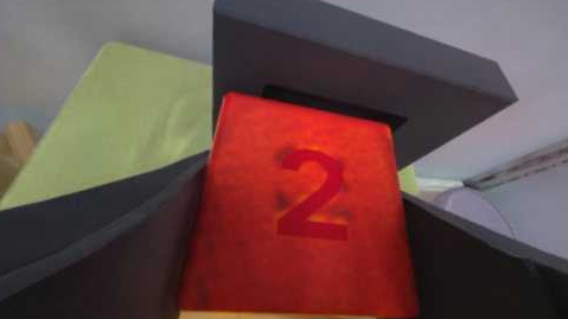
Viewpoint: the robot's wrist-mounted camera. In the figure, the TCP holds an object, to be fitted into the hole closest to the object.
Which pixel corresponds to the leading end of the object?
(292, 146)
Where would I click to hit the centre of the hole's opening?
(314, 142)
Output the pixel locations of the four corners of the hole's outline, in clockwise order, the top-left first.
(264, 82), (410, 118), (341, 175), (244, 159)
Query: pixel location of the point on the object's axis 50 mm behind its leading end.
(285, 264)
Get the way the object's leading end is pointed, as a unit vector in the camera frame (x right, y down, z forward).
[0.06, -0.89, 0.46]
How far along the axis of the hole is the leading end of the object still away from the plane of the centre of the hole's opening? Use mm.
8 mm
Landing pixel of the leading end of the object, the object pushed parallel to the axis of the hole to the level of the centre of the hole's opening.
(293, 132)
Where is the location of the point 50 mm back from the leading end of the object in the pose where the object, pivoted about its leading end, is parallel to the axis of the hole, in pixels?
(288, 264)
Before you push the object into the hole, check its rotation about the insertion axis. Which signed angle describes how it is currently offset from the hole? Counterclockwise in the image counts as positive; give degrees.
+2°
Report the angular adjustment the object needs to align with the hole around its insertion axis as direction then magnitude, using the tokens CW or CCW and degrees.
CW 2
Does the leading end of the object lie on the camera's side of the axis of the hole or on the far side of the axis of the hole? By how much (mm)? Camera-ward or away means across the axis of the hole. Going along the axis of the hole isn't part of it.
Camera's side, 9 mm
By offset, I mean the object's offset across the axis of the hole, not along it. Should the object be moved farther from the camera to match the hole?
Yes
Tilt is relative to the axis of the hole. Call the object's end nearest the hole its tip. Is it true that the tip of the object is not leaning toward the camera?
No
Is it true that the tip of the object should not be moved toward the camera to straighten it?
Yes
